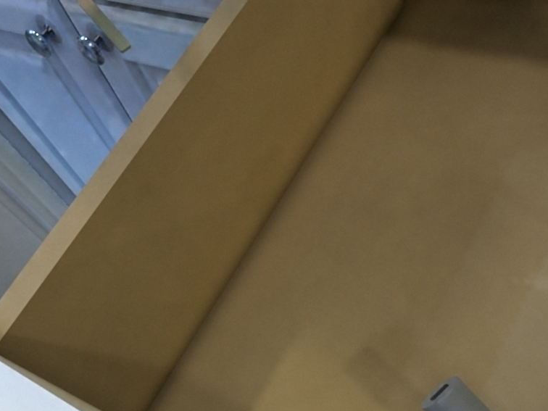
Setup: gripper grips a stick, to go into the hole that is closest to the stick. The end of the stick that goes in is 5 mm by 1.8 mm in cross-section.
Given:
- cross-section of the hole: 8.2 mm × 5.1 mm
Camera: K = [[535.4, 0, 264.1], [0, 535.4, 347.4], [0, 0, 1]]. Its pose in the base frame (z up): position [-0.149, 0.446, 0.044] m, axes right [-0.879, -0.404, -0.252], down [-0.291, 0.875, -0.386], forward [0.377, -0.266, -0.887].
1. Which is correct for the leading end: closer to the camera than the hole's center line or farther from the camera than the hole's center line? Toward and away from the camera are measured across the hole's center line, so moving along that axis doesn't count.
farther
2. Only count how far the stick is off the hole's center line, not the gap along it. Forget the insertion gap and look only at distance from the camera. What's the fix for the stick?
Move it toward the camera.
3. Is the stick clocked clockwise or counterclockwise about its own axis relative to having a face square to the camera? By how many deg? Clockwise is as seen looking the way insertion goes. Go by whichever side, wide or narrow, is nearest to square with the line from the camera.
Can't tell exactly from this view: somewhere between 7 degrees counterclockwise and 40 degrees counterclockwise. A closer look or another angle would help.
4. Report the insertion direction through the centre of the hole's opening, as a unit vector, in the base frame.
[-0.83, 0.37, -0.42]
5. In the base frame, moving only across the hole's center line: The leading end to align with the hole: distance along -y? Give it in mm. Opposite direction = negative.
-4
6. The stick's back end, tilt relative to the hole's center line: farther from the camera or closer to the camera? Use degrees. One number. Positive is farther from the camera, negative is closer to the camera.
6
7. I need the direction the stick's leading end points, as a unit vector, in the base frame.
[-0.82, 0.45, -0.35]
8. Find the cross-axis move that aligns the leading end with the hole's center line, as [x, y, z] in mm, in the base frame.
[0.2, 4.3, 3.4]
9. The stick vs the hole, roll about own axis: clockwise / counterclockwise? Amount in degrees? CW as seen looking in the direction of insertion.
Hard to tell from this view: probably between 3 degrees clockwise and 30 degrees counterclockwise. I'd look again from closer, or from another side.
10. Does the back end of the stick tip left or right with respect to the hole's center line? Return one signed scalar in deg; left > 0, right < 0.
-2
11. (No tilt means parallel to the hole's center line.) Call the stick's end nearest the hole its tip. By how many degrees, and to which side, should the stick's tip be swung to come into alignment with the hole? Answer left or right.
2 degrees, right
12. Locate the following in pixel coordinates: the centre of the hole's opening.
(439, 392)
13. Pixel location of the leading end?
(126, 49)
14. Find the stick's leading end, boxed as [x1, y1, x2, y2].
[121, 44, 131, 53]
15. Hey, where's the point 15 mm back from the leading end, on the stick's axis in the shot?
(101, 20)
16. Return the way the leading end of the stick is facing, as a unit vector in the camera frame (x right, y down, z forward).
[0.63, 0.76, -0.12]
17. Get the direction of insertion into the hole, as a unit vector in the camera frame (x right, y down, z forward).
[0.68, 0.73, -0.03]
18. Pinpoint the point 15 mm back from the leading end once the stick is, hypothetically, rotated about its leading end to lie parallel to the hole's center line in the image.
(98, 19)
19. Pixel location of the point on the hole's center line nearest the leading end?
(115, 49)
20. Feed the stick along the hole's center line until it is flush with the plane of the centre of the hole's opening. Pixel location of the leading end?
(443, 384)
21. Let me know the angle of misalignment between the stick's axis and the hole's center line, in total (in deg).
6
